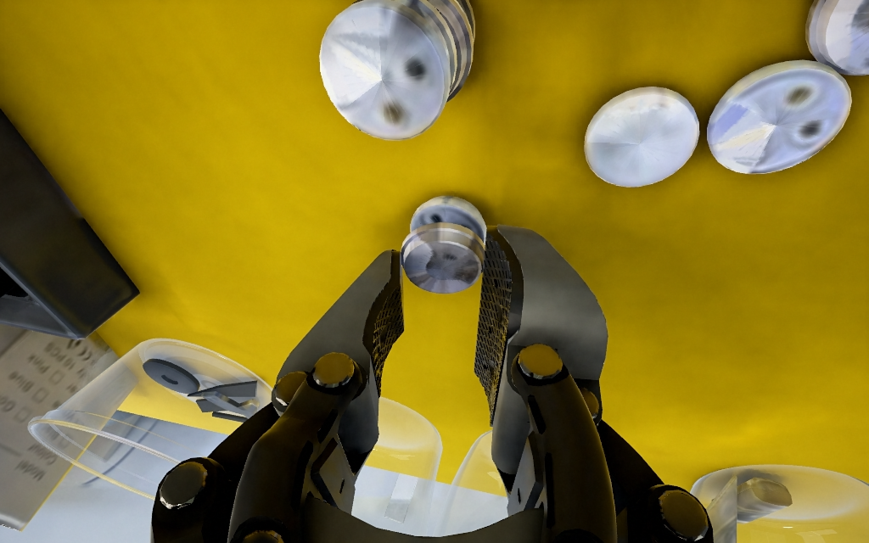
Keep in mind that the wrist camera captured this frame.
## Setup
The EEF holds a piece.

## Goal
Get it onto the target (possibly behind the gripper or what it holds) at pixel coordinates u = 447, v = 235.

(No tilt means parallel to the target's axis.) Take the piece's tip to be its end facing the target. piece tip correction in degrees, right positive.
11
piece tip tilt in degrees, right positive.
-11
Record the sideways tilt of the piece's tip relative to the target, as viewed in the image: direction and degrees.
Left, 11°
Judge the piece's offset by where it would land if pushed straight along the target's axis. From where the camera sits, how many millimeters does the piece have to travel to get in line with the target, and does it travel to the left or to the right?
1 mm, to the left
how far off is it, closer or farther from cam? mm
closer, 4 mm
